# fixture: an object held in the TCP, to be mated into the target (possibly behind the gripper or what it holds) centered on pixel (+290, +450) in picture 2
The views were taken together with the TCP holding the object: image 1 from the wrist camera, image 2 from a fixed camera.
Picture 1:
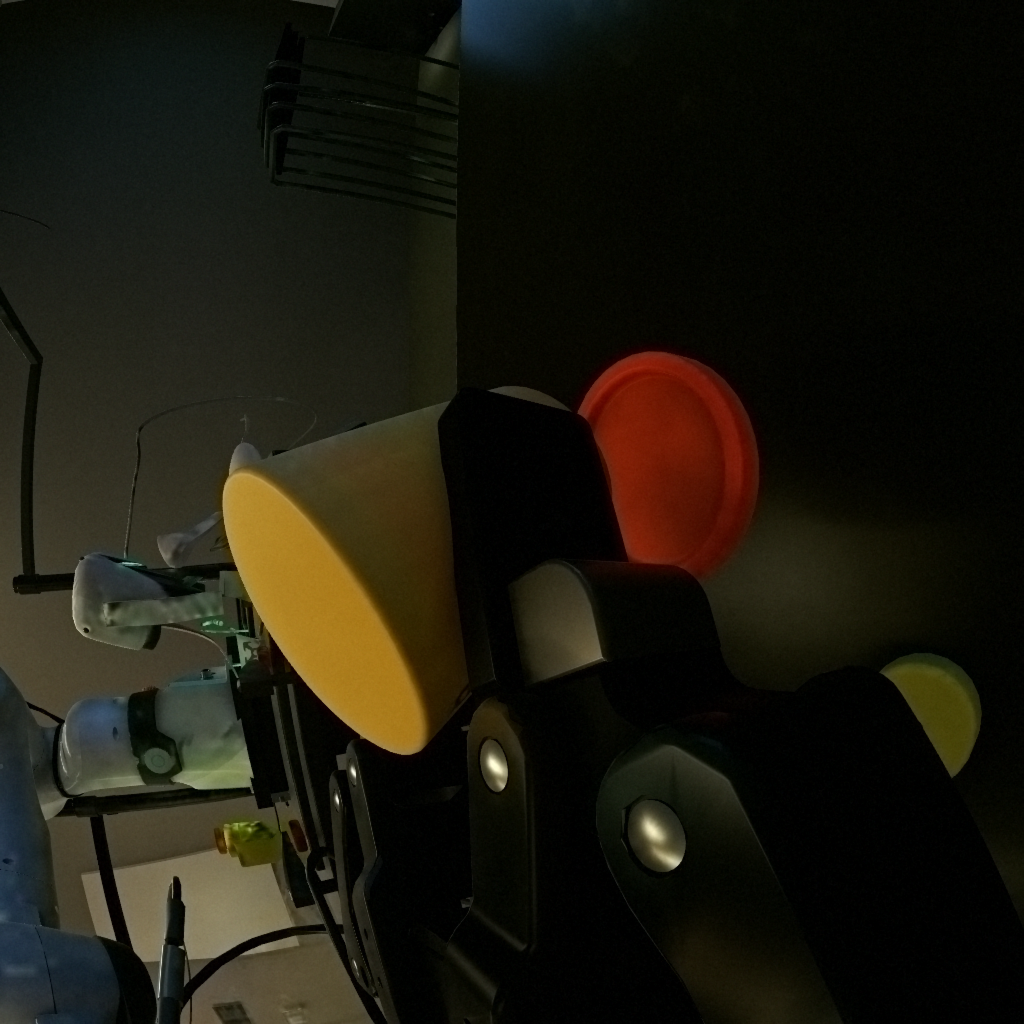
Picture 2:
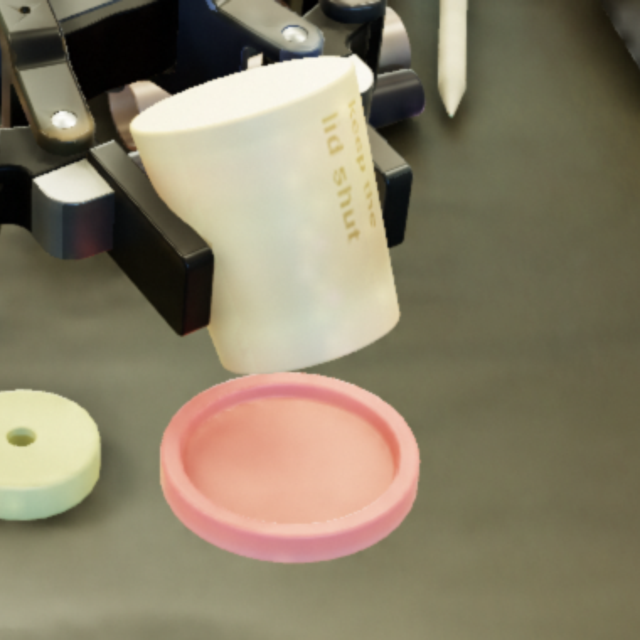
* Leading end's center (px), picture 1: [528, 478]
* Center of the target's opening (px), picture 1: [640, 470]
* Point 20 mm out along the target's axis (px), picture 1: [571, 470]
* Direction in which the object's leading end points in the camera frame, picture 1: [0.60, -0.42, 0.68]
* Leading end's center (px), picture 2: [310, 339]
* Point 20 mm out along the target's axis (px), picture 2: [293, 375]
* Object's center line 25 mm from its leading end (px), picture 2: [278, 224]
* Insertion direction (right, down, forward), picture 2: [-0.03, 0.76, 0.65]
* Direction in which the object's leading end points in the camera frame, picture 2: [0.27, 0.91, 0.32]
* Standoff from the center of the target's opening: 28.1 mm
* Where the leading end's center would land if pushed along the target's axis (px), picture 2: [305, 446]
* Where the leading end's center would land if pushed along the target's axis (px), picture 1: [629, 476]

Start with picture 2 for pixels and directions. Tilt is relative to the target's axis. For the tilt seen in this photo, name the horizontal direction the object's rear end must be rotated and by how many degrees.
Right, 18°

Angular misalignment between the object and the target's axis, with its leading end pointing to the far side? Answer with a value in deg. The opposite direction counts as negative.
-20

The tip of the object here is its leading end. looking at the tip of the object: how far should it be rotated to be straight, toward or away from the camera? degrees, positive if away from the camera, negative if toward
+20°

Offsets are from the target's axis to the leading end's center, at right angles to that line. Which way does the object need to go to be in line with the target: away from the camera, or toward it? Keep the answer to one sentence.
It needs to go toward the camera.

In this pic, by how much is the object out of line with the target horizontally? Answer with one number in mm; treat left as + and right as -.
-3.1 mm

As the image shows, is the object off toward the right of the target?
Yes
